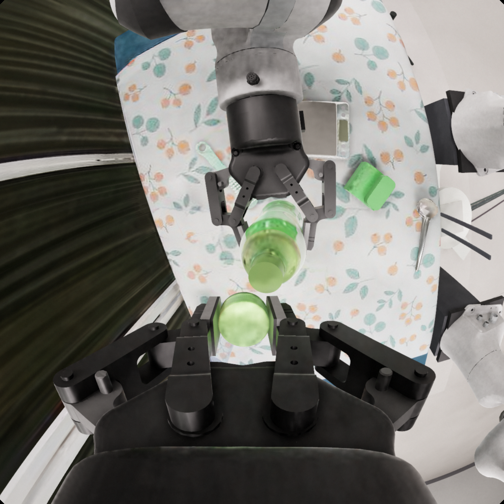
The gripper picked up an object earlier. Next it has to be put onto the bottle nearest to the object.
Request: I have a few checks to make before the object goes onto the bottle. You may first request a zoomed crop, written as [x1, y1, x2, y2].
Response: [200, 240, 320, 360]
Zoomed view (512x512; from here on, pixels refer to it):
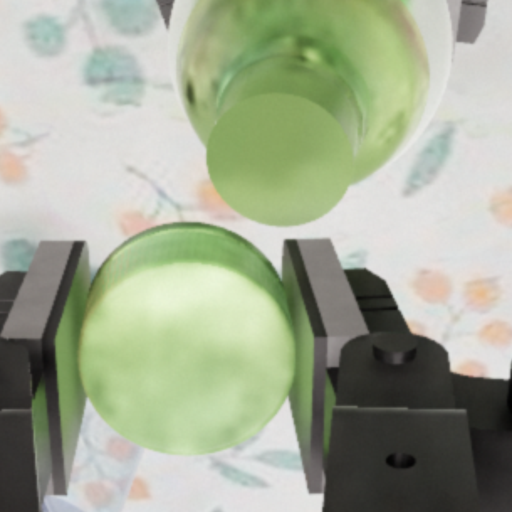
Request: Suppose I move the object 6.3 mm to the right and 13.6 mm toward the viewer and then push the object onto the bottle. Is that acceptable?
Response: No. Tilt the object's tail end 8 degrees to the left and 15 degrees away from the viewer, pivoting on its leading end. Then make that move, and push it straight on.
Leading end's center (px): (187, 317)
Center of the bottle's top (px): (279, 162)
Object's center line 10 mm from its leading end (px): (187, 344)
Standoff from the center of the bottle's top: 31.6 mm
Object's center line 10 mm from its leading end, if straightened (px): (173, 357)
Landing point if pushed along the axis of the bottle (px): (223, 216)
